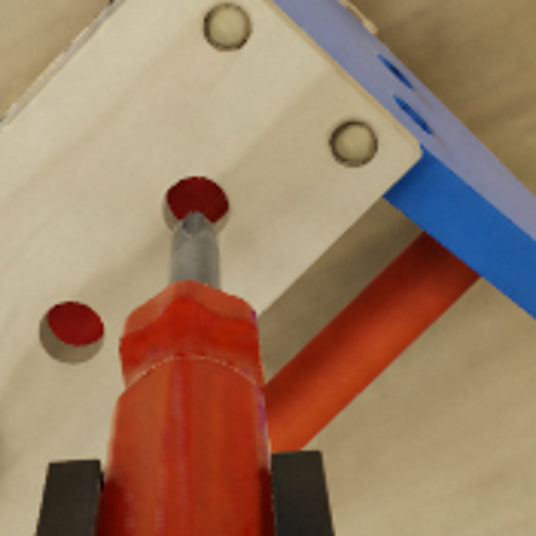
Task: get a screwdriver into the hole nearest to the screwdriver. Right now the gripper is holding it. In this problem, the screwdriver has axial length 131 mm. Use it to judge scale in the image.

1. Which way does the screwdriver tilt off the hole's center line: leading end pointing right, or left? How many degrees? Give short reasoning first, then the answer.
Leading end at (195, 220)
50 mm back along its center line: (193, 338)
If it were straight, that would be at (173, 319)
The difference has a component of 23.2 px right
At about 5.74 px/mm, that's 23.2 / 5.74 = 4.0 mm
Its tail end leans asin(4.0 / 50) = 5° that way, so its leading end points left
=> Left, 5°
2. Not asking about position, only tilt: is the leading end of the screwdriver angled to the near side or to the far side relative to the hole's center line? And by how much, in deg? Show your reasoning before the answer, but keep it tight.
Leading end at (195, 220)
50 mm back along its center line: (193, 338)
If it were straight, that would be at (173, 319)
The difference has a component of 14.4 px to the far side
At about 5.42 px/mm, that's 14.4 / 5.42 = 2.7 mm
Its tail end leans asin(2.7 / 50) = 3° that way, so its leading end points to the near side
=> Near side, 3°
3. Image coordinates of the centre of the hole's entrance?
(195, 209)
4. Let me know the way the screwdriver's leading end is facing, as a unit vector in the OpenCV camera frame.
[-0.03, -0.22, 0.98]
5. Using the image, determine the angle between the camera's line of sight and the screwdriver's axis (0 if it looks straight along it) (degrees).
24°
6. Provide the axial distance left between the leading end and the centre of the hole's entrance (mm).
9.4 mm
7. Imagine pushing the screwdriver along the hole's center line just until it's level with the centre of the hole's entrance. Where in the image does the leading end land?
(198, 205)
